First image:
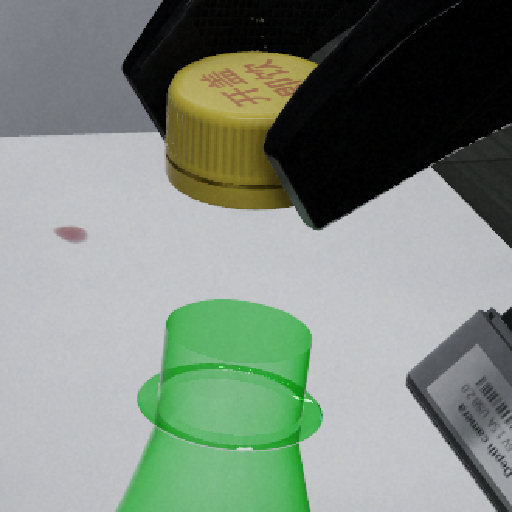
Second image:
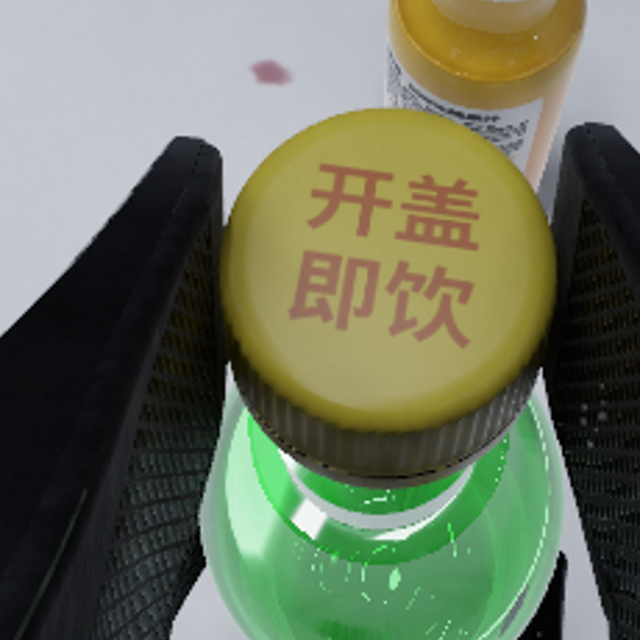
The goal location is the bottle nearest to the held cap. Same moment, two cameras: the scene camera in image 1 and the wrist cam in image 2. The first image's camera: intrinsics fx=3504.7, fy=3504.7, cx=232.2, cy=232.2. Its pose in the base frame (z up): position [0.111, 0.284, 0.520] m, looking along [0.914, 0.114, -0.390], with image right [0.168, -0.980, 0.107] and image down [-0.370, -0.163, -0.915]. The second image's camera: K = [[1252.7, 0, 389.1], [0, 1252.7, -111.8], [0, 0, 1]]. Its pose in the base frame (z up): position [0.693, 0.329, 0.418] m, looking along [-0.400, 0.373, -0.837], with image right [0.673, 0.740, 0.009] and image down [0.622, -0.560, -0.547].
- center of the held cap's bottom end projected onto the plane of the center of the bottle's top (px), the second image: (383, 387)
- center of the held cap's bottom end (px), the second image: (385, 321)
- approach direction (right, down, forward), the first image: [-0.11, 0.91, 0.39]
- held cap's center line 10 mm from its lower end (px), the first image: (254, 119)
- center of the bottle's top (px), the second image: (378, 391)
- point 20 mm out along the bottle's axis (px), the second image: (378, 350)
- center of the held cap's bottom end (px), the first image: (253, 171)
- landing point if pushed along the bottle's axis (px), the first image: (235, 329)
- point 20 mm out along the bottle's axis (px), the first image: (251, 226)
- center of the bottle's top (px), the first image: (239, 330)
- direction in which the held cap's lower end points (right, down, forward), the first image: [-0.01, 0.90, 0.44]
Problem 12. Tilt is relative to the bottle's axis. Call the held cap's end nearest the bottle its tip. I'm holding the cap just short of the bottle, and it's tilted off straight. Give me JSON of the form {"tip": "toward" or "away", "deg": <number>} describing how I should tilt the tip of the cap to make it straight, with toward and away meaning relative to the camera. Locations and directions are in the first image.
{"tip": "toward", "deg": 4}
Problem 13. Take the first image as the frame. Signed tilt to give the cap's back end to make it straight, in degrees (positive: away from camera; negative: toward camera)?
+4°
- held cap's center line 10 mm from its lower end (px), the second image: (387, 280)
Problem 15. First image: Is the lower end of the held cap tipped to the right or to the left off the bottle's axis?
right
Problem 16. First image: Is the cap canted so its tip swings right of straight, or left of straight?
Right
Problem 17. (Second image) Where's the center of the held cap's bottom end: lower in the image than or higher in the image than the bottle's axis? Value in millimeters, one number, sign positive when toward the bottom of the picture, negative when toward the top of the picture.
-0.4
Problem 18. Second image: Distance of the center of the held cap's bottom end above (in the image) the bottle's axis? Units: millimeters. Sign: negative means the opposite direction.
0.4
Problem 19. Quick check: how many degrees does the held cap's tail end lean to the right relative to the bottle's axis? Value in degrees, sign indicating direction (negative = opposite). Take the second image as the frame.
1
